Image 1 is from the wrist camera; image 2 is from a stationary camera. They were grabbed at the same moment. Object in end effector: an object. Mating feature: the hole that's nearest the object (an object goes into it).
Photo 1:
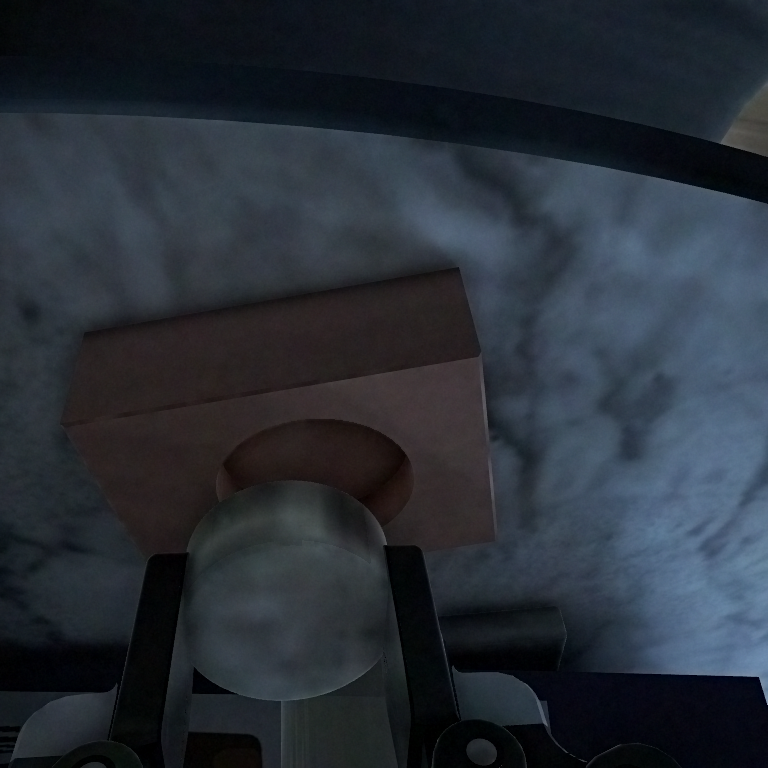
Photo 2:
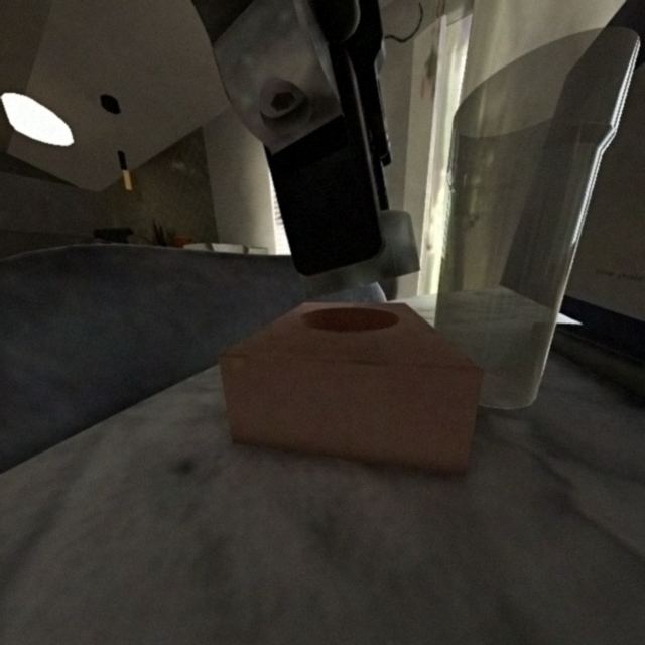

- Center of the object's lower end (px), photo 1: [288, 561]
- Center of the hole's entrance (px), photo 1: [316, 487]
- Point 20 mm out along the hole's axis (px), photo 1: [319, 577]
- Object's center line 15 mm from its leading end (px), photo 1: [289, 621]
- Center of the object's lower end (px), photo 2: [360, 285]
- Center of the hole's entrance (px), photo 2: [347, 316]
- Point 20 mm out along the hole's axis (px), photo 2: [347, 262]
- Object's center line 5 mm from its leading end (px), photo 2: [357, 270]
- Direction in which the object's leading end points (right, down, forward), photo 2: [0.24, 0.96, 0.14]
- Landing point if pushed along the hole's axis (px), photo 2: [359, 321]
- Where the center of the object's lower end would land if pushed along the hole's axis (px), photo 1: [287, 508]
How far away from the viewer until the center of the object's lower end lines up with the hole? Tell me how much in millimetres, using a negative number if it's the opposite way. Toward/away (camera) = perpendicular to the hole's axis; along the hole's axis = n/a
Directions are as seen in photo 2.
7
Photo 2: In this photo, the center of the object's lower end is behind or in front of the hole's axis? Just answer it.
In front
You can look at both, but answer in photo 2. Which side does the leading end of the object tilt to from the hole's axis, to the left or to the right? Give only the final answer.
Right
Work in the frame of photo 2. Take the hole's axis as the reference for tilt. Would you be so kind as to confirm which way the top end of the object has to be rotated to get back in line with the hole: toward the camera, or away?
Toward
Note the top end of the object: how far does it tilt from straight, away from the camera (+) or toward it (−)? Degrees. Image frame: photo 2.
4°
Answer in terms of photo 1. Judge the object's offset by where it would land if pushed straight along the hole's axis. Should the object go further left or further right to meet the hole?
right
